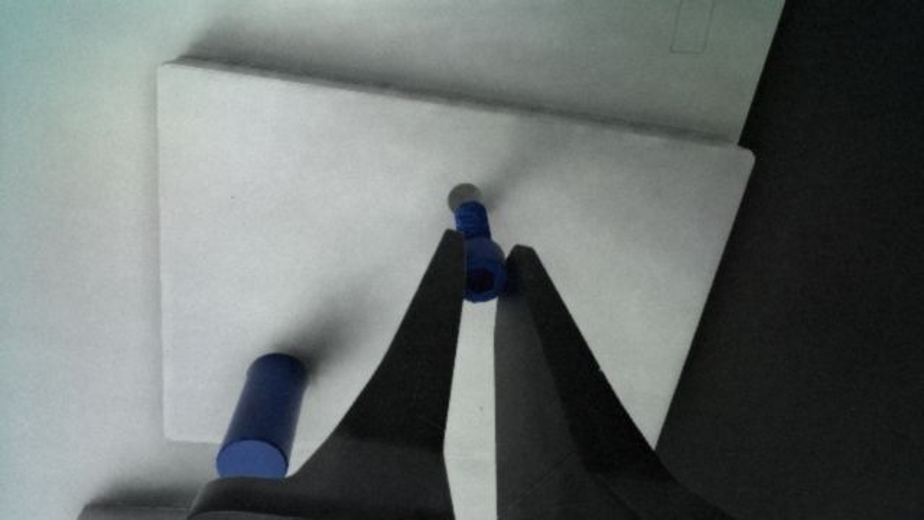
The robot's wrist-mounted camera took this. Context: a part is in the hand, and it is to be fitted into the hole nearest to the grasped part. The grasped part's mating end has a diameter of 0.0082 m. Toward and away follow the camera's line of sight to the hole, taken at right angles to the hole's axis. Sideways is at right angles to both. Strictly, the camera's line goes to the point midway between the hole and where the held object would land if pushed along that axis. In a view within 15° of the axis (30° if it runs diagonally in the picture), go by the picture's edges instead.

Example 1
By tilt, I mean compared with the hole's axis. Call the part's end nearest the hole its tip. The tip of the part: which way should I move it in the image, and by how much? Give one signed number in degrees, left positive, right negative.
6.8°
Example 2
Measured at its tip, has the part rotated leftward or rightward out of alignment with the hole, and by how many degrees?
Rightward, 6.8°
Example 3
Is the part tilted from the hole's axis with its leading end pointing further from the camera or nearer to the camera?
nearer
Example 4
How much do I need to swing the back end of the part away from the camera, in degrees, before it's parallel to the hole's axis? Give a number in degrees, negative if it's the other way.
-10.3
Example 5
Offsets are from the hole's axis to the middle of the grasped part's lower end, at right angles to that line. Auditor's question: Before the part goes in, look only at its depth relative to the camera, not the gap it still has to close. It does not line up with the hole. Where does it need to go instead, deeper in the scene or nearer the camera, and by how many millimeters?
Nearer the camera, 3.1 mm
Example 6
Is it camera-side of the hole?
No.
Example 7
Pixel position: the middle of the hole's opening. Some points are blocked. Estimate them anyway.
(465, 200)
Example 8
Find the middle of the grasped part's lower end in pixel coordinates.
(470, 213)
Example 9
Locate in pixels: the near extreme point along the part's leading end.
(465, 200)
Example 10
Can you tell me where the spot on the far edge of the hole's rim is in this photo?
(471, 215)
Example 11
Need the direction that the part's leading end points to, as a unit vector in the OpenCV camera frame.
[-0.06, -0.57, 0.82]
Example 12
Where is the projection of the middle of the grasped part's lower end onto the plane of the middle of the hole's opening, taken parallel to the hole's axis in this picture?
(469, 211)
